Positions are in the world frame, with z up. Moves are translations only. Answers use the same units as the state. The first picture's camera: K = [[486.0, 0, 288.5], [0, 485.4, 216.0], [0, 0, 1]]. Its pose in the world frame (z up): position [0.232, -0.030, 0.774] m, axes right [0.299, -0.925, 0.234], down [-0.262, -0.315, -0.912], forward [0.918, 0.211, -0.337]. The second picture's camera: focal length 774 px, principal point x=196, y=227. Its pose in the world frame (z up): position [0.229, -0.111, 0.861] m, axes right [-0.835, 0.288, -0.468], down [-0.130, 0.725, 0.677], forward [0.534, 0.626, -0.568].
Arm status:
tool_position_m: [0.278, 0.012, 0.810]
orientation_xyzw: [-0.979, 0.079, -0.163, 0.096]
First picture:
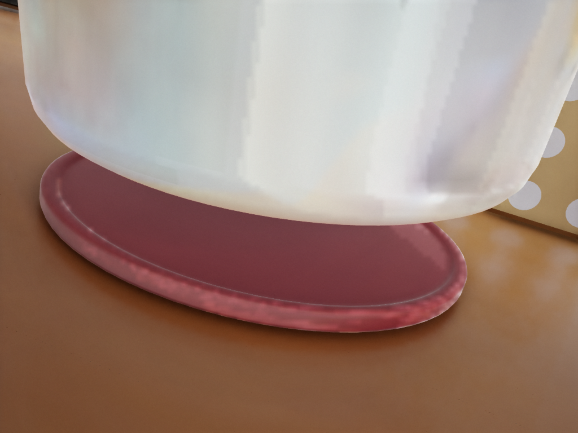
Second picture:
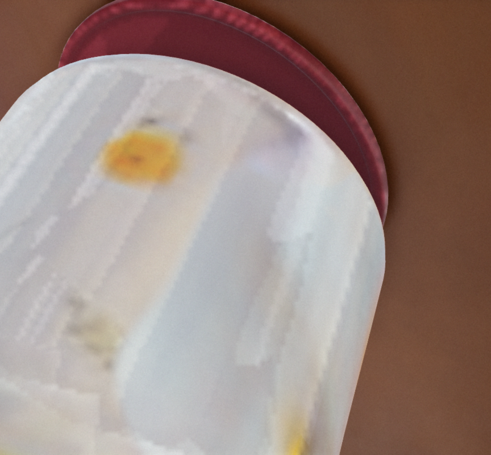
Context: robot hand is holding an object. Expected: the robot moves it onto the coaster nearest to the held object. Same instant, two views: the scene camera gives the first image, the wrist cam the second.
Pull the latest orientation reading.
[-0.979, 0.079, -0.163, 0.096]

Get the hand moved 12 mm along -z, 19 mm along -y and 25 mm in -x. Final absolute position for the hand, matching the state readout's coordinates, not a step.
[0.253, -0.007, 0.798]
